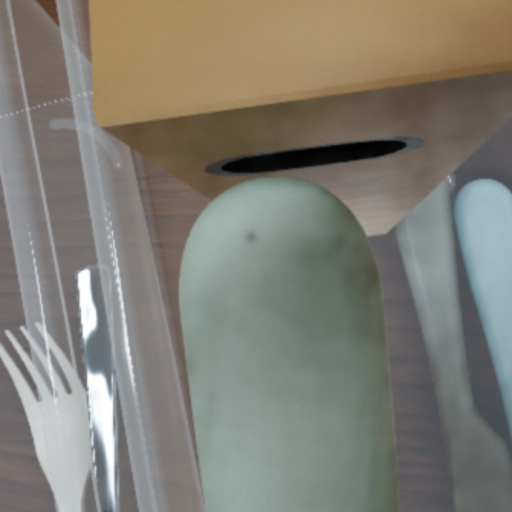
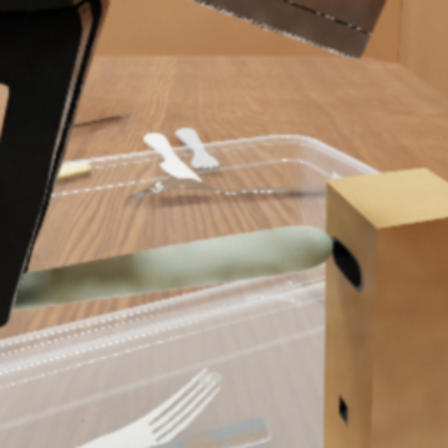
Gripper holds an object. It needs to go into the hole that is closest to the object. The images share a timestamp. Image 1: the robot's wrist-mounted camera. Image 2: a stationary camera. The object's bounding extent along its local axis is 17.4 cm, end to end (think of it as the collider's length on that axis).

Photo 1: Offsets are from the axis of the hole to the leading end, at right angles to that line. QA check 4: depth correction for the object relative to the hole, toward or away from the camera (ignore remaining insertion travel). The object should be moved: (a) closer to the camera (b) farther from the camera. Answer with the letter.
b
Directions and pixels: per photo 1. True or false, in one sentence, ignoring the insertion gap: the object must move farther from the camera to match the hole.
True, it must move farther from the camera.
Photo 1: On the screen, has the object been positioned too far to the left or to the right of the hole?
It has been positioned too far to the left.
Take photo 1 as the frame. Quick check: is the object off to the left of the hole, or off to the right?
It's off to the left.
